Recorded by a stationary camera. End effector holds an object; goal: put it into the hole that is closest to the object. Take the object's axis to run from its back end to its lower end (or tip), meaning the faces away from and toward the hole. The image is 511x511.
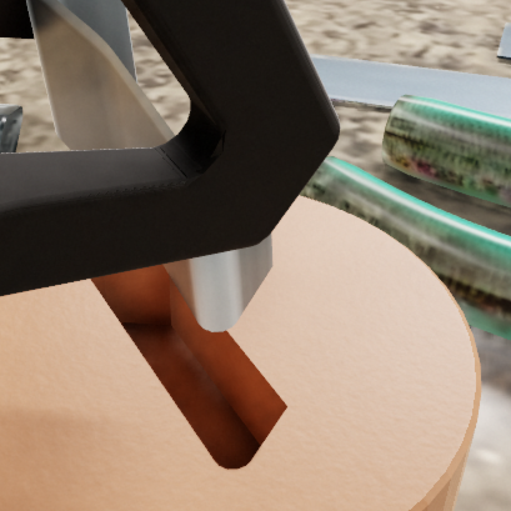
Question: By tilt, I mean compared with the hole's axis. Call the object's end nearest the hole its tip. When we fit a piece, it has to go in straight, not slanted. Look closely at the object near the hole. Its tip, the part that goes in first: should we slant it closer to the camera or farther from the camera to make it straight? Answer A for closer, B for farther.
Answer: A
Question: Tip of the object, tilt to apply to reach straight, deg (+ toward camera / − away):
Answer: 4°
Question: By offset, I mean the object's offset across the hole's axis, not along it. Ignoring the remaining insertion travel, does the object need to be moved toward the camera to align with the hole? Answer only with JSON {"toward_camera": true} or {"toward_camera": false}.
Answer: {"toward_camera": false}
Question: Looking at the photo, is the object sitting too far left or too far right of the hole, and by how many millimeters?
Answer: Too far left, 2 mm
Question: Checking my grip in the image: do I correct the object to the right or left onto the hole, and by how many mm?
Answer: Right, 2 mm
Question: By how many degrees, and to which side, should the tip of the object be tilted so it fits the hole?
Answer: 4° to the left
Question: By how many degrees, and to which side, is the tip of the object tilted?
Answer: 4° to the right
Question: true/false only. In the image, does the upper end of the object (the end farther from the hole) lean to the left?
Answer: true
